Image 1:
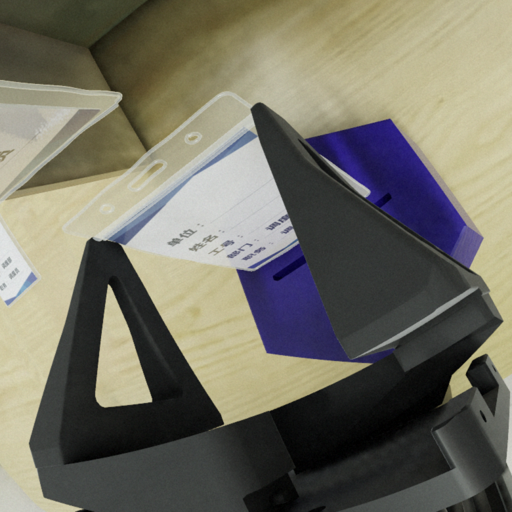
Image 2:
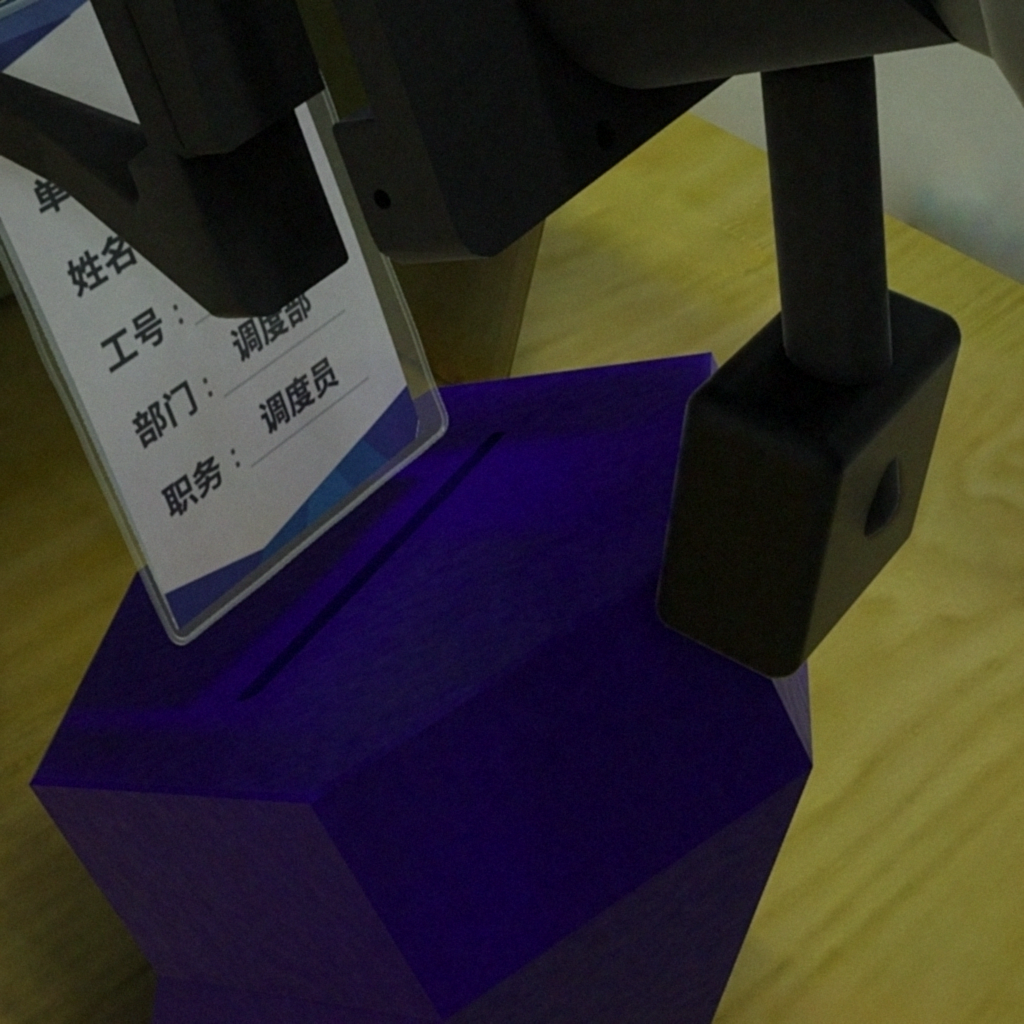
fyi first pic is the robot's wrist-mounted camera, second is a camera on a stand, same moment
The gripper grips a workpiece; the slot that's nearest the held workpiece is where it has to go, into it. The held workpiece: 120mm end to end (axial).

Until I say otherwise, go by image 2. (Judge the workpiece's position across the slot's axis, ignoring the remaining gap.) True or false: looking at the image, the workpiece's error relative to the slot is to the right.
False
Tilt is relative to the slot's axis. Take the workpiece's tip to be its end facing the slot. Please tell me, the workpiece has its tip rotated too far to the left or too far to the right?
Too far to the left.
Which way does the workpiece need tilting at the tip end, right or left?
Right
